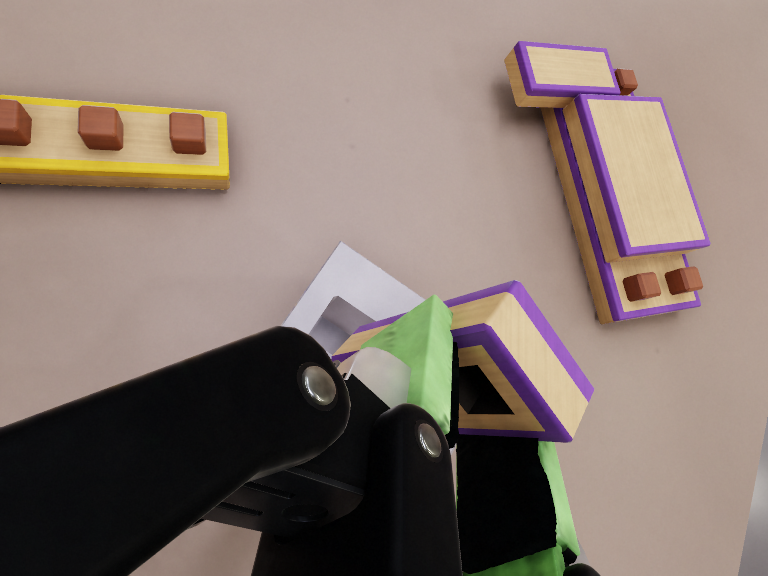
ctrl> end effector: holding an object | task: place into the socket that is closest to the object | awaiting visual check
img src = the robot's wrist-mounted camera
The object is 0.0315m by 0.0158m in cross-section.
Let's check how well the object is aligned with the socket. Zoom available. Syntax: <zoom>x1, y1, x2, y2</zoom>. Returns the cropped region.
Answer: <zoom>160, 190, 530, 560</zoom>
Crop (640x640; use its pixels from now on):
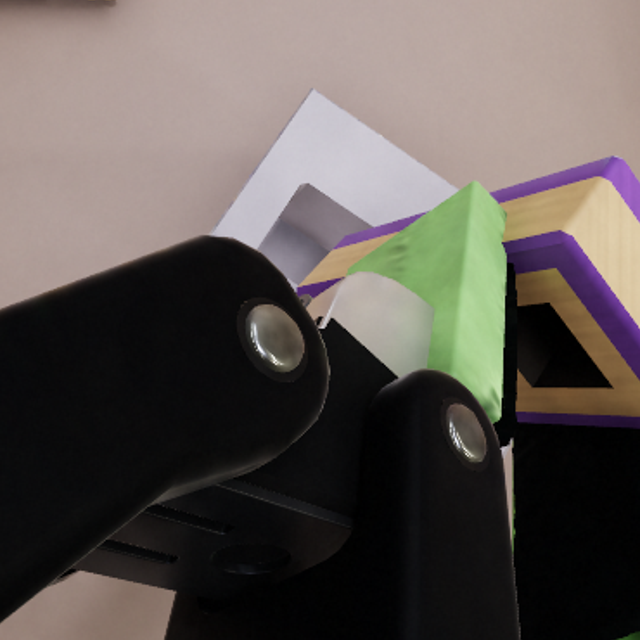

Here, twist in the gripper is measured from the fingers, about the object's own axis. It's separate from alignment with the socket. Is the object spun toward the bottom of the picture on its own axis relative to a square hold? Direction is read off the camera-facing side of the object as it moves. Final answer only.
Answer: no

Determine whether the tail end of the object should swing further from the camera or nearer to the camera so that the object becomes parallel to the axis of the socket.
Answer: nearer

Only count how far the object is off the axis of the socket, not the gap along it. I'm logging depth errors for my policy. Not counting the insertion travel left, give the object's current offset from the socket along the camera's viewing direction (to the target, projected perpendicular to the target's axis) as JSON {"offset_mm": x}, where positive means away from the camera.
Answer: {"offset_mm": -3.5}

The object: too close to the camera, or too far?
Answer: Too close

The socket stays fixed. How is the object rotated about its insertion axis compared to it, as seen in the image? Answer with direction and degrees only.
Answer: clockwise 13.3 degrees

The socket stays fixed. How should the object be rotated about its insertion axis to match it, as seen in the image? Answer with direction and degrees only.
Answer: counterclockwise 13.3 degrees

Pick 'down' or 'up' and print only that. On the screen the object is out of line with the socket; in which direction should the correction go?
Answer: up

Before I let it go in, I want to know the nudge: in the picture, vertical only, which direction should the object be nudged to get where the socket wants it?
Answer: Up

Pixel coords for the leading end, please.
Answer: (372, 326)

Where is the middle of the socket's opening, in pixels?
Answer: (349, 264)

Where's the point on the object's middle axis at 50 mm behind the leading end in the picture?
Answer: (580, 303)

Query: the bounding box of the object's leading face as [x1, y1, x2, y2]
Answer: [289, 233, 446, 422]

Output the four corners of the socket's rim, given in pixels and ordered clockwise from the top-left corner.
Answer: (303, 179), (439, 271), (396, 349), (252, 255)

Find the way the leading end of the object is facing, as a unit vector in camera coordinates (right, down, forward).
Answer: [-0.56, 0.22, 0.80]

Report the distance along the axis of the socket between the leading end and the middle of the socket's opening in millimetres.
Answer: 13.8 mm

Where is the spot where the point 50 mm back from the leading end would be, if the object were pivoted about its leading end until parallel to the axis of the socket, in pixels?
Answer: (487, 306)

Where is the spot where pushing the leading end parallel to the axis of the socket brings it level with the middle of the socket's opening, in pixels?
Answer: (352, 330)

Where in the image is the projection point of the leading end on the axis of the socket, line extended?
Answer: (368, 254)

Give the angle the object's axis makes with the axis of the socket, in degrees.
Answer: 16.4°
